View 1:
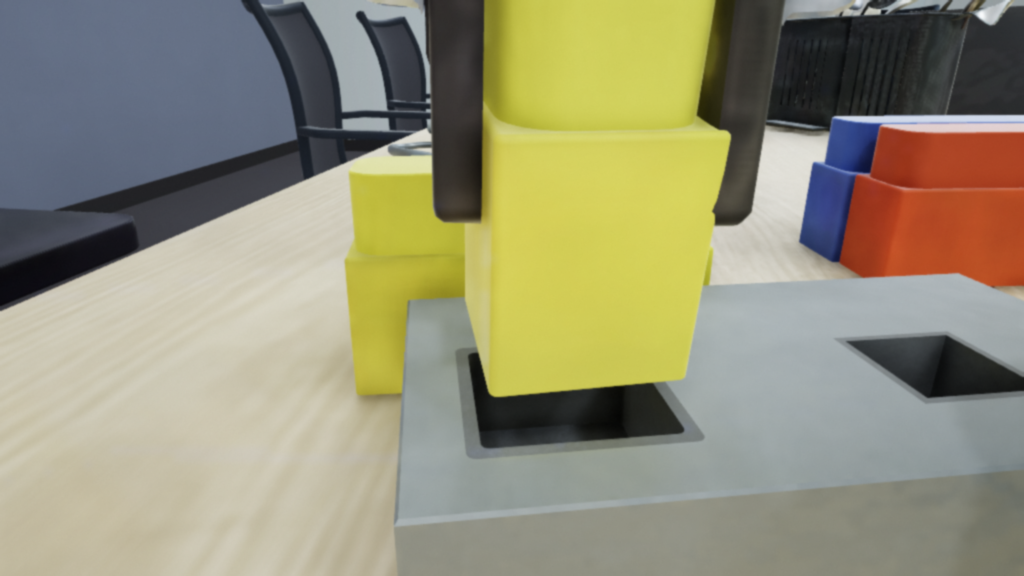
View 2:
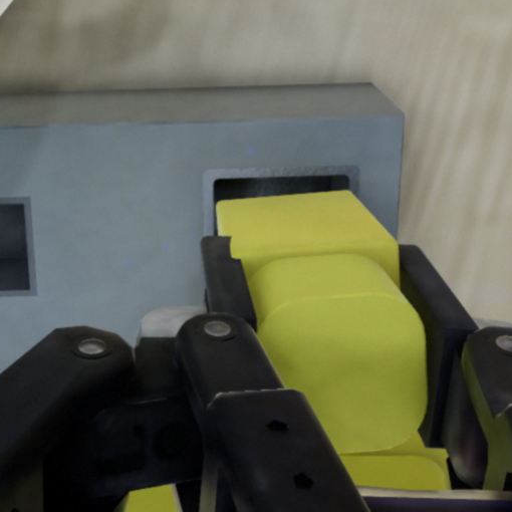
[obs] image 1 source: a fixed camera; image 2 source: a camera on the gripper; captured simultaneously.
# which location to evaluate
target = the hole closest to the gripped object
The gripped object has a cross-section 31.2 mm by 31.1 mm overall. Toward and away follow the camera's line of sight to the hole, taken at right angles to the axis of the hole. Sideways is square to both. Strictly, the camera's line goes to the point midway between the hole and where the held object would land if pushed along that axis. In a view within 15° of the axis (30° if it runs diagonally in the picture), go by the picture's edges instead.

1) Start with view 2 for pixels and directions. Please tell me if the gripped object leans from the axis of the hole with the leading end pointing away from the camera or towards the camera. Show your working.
If it were straight, the gripped object would be seen about 28° from end-on
It's seen about 20° from end-on
Its back end leans 28 - 20 = 8° towards the camera, so its leading end points away from the camera
=> Away
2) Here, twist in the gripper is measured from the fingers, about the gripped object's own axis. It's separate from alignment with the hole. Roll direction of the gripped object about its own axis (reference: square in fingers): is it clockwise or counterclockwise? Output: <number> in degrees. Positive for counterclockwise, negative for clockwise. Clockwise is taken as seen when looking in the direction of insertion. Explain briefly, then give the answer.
Across its leading end, its midline runs from (220, 266) to (355, 255)
Square in the fingers, that would run from (220, 257) to (354, 263)
So it's rolled about 7° counterclockwise
=> 7
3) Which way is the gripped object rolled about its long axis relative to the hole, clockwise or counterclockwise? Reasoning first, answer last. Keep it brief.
Across its leading end, its midline runs from (220, 266) to (355, 255)
Matched to the hole, that would run from (220, 262) to (355, 258)
So it's rolled about 3° counterclockwise
=> Counterclockwise
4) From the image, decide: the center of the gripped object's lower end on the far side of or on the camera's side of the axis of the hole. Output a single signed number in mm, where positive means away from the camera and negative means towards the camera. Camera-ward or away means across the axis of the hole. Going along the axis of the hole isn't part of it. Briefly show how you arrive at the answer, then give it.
View 2: leading end at (287, 260), hole at (280, 239)
View 1: leading end at (565, 334), hole at (564, 388)
Let g be the gap along the axis, d the offset away from view 2's camera, and s the offset to the right in view 2
s ≈ -0.1 mm
In view 2 it looks 5.0 mm out along the axis: 0.44 g + 0.9 d = 5.0
In view 1 it looks 9.1 mm out along the axis: 0.87 g + 0.42 d - 0.27 s = 9.1
Solving: g = 10.1 mm, d = 0.6 mm
=> 0.6
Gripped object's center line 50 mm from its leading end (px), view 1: (590, 19)
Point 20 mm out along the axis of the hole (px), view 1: (568, 282)
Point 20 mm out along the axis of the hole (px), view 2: (294, 277)
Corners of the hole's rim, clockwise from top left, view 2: (213, 178), (349, 174), (344, 297), (213, 301)
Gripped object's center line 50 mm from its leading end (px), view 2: (332, 353)
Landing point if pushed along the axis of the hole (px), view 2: (280, 241)
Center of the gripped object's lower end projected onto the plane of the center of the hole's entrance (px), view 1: (563, 386)
